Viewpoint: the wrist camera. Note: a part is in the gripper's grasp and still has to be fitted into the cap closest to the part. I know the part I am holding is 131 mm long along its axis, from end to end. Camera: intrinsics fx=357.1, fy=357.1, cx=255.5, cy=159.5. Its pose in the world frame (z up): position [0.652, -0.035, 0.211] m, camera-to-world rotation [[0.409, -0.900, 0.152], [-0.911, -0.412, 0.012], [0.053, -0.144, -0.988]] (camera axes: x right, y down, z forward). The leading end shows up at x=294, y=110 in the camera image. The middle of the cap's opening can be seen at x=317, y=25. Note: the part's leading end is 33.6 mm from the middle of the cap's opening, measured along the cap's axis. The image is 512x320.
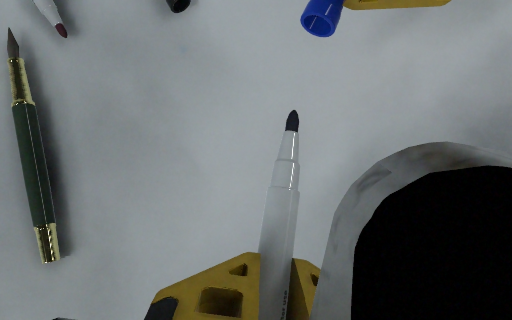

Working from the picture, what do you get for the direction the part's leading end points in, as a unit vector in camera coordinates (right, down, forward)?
[0.15, -0.97, 0.21]
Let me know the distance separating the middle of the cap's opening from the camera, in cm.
14.4 cm
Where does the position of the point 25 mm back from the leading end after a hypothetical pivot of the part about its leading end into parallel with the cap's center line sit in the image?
x=266, y=172
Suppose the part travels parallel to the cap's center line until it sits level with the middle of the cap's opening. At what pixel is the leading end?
x=328, y=33
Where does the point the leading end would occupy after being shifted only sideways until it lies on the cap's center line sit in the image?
x=281, y=103
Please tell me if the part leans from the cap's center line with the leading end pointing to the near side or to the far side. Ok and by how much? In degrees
far side, 1.2°
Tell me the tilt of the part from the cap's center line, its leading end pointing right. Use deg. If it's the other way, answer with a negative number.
-15.5
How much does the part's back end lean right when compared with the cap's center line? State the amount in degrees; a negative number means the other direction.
15.5
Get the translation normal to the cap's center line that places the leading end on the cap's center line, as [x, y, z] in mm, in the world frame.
[0.1, 5.1, 1.3]
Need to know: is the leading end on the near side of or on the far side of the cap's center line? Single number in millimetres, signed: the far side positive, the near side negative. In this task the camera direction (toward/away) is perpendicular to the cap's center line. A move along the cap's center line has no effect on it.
1.4
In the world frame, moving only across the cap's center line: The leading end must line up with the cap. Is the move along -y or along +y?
+y
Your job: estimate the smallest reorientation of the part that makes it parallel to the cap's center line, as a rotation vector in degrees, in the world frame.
[-1, -1, -15]
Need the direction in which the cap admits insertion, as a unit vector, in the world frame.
[1.00, 0.00, -0.04]
